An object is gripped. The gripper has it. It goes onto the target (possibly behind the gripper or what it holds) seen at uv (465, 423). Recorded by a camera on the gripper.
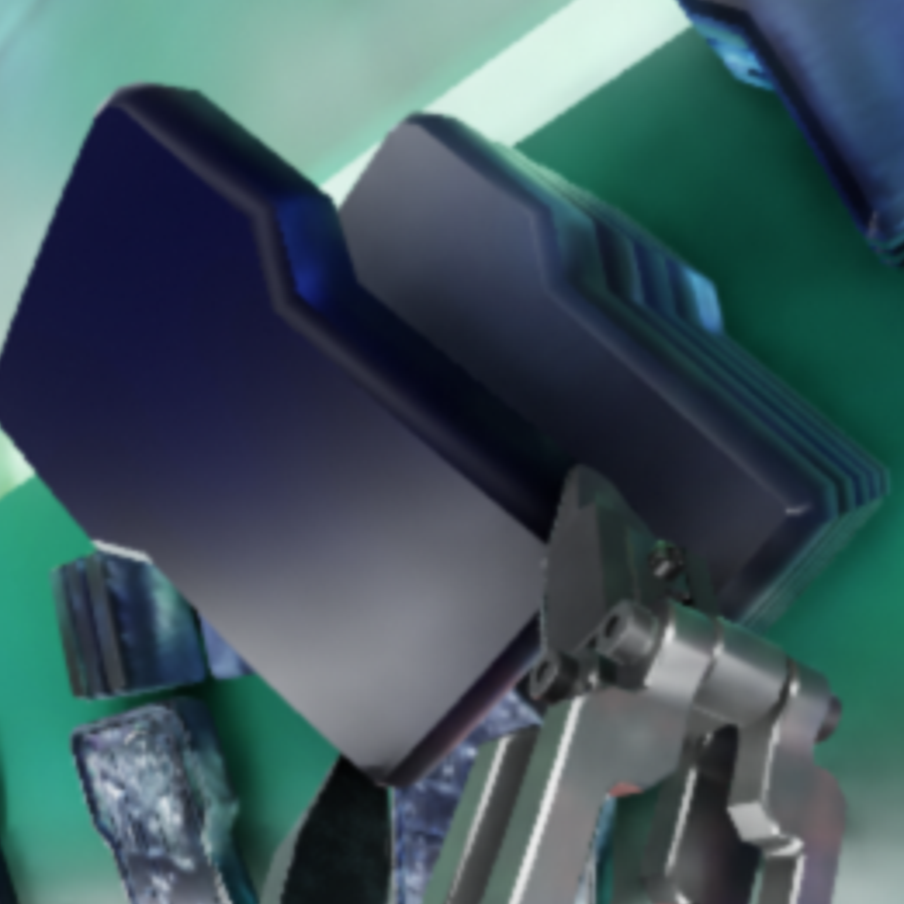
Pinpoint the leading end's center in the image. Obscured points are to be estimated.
(284, 433)
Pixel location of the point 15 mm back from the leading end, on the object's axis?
(242, 448)
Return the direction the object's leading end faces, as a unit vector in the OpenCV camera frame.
[0.45, -0.02, 0.89]
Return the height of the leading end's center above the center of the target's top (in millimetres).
26
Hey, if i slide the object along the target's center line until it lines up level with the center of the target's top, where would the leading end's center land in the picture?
(360, 438)
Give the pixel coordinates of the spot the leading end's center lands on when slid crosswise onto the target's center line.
(394, 418)
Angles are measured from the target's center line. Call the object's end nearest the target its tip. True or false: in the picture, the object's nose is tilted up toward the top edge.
True
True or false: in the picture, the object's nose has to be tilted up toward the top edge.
False
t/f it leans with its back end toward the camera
true
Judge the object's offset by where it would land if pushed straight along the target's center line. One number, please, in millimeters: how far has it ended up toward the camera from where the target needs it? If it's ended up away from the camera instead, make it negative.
-30 mm
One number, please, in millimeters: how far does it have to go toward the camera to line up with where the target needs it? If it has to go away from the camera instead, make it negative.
+30 mm
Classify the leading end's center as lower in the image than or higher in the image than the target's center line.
Lower
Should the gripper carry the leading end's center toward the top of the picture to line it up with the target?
Yes
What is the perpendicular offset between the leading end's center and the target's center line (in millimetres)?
30
